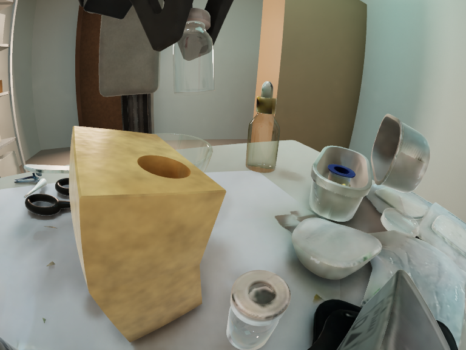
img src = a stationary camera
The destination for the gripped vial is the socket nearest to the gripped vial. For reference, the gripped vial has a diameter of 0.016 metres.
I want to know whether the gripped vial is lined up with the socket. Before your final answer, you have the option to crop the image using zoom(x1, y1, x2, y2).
zoom(40, 0, 300, 260)
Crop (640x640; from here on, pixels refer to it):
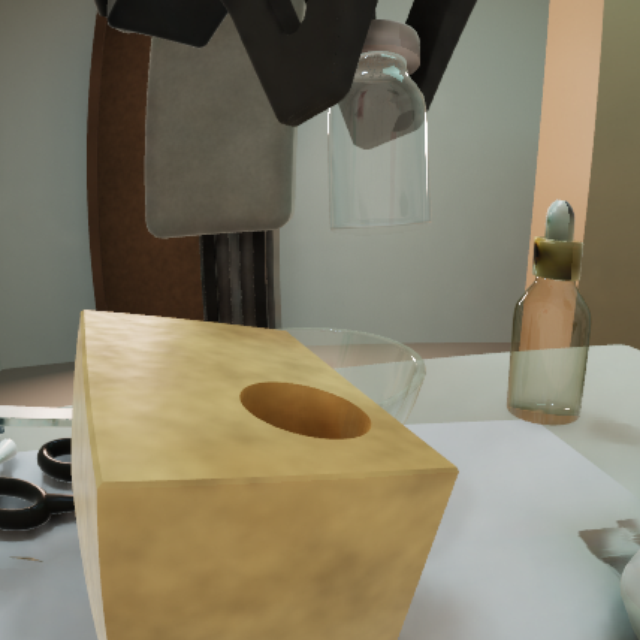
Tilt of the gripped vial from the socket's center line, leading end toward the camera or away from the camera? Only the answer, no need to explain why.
toward
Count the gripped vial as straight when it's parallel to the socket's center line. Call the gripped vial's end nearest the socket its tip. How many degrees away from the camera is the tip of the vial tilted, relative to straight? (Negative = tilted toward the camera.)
-11.4°
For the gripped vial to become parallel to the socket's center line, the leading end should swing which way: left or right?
left
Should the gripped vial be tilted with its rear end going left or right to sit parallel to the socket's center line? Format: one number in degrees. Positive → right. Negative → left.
20.2
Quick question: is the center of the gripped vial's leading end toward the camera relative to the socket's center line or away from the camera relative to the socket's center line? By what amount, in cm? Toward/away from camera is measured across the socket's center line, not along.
away, 0.59 cm
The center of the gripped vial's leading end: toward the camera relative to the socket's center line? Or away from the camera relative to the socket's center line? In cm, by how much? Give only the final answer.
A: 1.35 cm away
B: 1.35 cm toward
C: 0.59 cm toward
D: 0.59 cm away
D
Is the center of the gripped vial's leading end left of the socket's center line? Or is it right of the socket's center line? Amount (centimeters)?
right, 0.34 cm
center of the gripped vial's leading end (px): [381, 226]
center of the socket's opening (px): [306, 407]
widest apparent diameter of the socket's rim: 135 px
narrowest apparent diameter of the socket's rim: 49 px
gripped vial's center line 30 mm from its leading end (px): [376, 60]
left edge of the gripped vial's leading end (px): [330, 229]
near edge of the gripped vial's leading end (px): [382, 215]
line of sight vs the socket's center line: 69.5°
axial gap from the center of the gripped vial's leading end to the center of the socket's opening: 3.00 cm
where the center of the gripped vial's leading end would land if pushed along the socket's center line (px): [329, 401]
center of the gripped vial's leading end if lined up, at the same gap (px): [359, 219]
